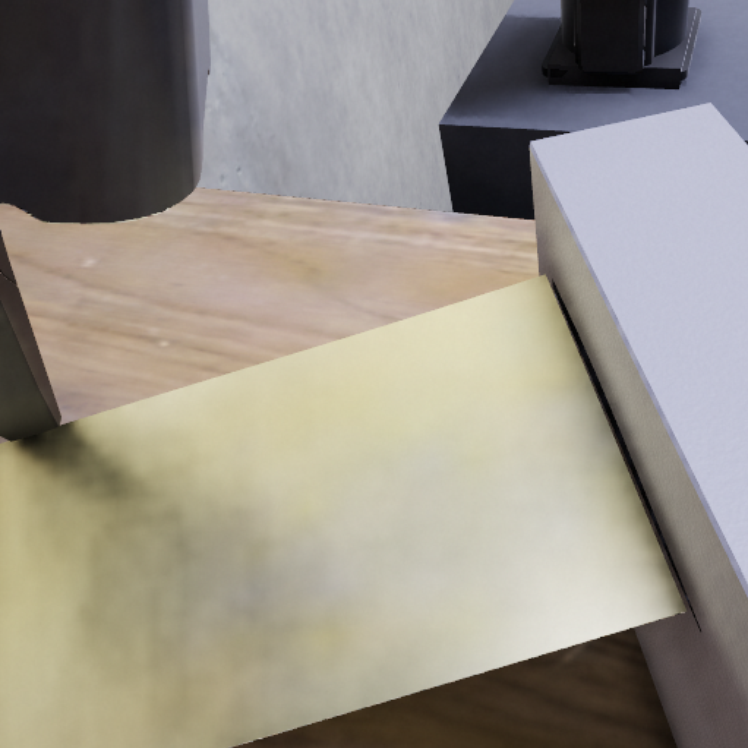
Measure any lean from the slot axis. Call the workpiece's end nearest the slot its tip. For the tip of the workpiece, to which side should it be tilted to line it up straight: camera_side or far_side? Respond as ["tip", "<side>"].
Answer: ["tip", "far_side"]

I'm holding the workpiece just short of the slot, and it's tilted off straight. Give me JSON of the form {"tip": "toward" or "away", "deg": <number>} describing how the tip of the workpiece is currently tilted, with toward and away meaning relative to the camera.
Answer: {"tip": "toward", "deg": 4}

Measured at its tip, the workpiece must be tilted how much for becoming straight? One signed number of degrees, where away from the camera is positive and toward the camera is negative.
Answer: +4°

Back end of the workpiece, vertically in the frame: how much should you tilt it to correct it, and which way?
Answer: 4°, up

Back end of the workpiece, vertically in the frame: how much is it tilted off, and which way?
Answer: 4°, down

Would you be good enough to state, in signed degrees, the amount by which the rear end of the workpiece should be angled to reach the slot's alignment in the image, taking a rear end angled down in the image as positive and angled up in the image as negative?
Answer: -4°

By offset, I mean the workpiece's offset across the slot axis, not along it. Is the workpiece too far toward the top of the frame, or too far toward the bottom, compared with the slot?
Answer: Too far toward the top

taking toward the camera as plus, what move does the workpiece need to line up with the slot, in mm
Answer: -2.4 mm

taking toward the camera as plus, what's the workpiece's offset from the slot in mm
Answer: +2.4 mm
